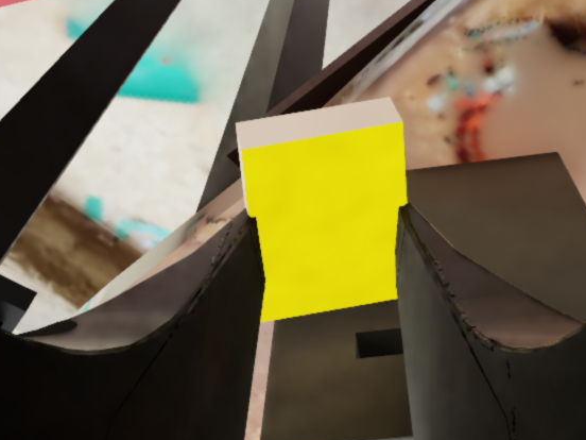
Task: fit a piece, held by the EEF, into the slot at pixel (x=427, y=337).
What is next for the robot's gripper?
Swing the piece's rear end 9.4° left and 8.7° farther from the camera, pivoting on its leading end. Twist it 13.3° clockwise, as seen from its rear end. Shift the piece 22.1 mm right and 1.8 mm farther from the camera. Then push it straight in.

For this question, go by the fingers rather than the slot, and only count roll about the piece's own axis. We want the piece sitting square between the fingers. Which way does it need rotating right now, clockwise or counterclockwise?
It needs rotating clockwise, by 14.1°.

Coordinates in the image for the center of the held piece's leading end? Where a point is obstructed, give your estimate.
[333, 295]

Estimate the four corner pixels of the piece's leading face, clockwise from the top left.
[254, 294], [401, 270], [411, 296], [260, 322]

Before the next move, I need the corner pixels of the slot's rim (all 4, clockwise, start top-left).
[355, 332], [497, 317], [504, 343], [355, 358]

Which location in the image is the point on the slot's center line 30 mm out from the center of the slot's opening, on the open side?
[418, 248]

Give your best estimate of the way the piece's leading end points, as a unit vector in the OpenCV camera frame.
[-0.05, 0.74, 0.67]

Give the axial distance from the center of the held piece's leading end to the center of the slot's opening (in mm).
21.1 mm

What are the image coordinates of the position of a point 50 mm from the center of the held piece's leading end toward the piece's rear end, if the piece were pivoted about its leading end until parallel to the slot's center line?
[296, 112]

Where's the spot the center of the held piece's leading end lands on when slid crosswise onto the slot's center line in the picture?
[421, 277]

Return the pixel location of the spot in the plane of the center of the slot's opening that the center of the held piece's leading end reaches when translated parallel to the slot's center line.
[345, 355]
